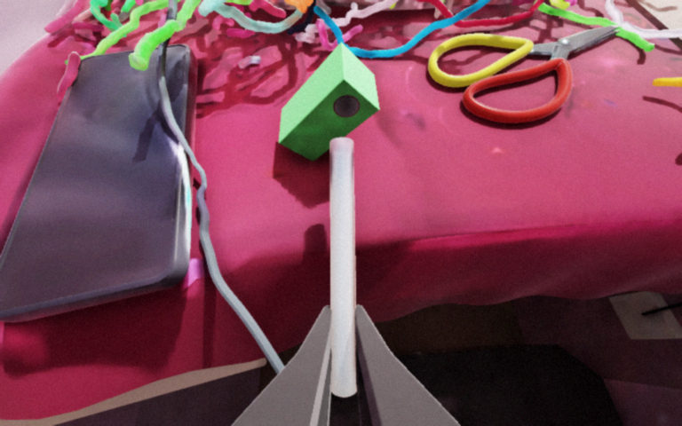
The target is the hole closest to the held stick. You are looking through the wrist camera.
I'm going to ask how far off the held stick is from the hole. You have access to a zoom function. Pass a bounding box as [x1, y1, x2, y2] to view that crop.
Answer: [280, 60, 460, 240]
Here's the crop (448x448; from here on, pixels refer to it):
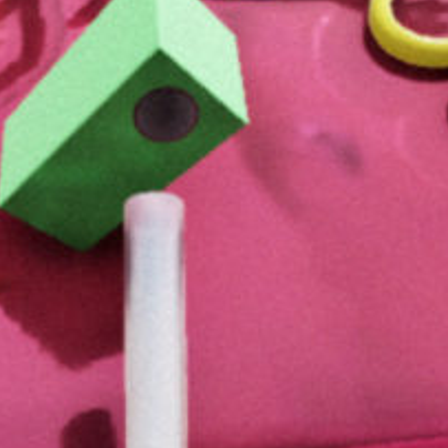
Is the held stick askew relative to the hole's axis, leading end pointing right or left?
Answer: Right
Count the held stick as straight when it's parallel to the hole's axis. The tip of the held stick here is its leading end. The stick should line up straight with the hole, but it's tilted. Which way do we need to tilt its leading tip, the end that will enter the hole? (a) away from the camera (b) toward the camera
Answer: a
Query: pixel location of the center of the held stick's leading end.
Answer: (154, 204)
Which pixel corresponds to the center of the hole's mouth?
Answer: (166, 116)
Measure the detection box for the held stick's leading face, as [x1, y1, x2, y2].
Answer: [124, 192, 183, 215]
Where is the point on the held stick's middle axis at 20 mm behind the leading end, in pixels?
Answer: (155, 320)
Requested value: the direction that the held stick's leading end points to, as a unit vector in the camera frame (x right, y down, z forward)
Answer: [-0.01, -0.99, 0.12]
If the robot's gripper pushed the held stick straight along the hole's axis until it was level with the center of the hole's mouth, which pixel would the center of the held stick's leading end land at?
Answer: (149, 117)
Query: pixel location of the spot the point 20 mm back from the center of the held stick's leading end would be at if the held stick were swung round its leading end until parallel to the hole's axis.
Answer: (159, 302)
